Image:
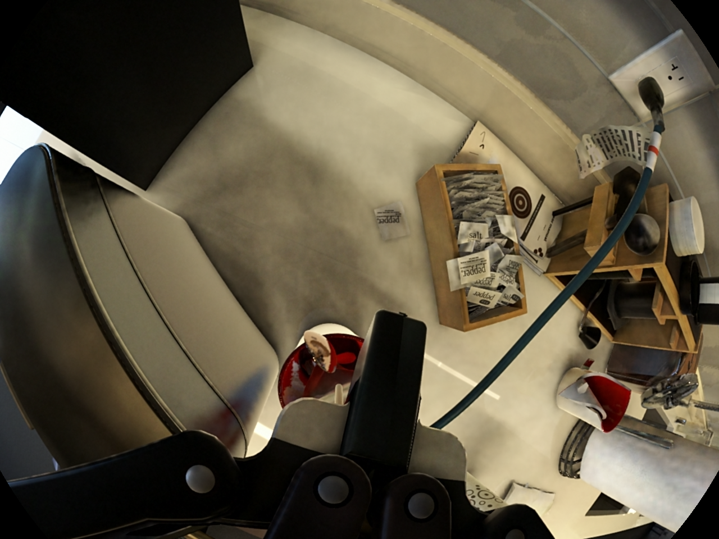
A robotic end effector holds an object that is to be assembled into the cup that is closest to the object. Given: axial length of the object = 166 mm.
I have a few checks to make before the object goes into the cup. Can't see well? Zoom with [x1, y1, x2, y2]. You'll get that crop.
[270, 300, 490, 520]
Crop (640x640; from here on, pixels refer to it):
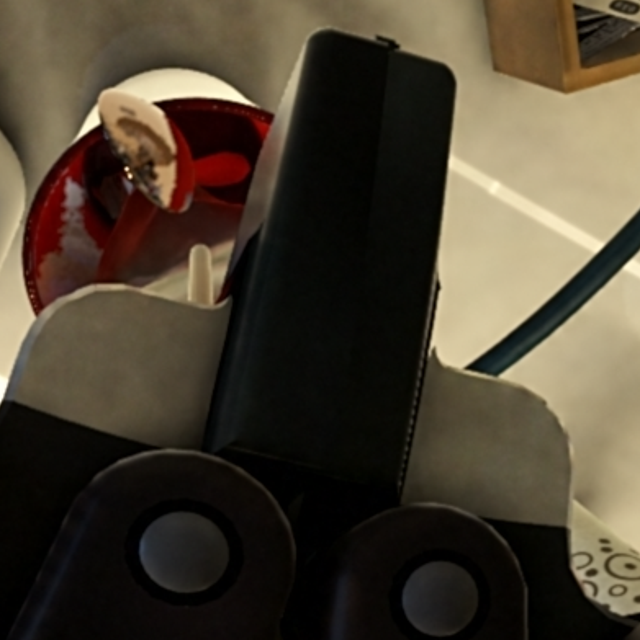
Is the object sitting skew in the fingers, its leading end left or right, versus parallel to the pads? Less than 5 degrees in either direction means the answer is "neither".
neither
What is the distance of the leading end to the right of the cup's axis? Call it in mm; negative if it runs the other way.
1.5
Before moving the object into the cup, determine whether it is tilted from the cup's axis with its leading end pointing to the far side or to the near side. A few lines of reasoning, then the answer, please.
Leading end at (200, 252)
30 mm back along its center line: (200, 281)
If it were straight, that would be at (211, 300)
The difference has a component of 20.1 px to the near side
At about 4.17 px/mm, that's 20.1 / 4.17 = 4.8 mm
Its tail end leans asin(4.8 / 30) = 9° that way, so its leading end points to the far side
Answer: far side
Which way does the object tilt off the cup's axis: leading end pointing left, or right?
right
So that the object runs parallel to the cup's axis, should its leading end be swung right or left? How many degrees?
3 degrees left
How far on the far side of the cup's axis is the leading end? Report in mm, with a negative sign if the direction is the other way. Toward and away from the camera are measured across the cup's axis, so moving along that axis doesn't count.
-6.2
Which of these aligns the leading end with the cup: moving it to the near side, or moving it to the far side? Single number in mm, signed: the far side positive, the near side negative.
6.2
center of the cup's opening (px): (197, 265)
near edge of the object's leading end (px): (198, 243)
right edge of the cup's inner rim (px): (355, 229)
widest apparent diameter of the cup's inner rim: 323 px
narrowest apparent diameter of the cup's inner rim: 289 px
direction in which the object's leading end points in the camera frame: [-0.07, 0.20, 0.98]
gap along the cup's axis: 7.0 mm
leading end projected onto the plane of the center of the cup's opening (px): (198, 243)
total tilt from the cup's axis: 10 degrees
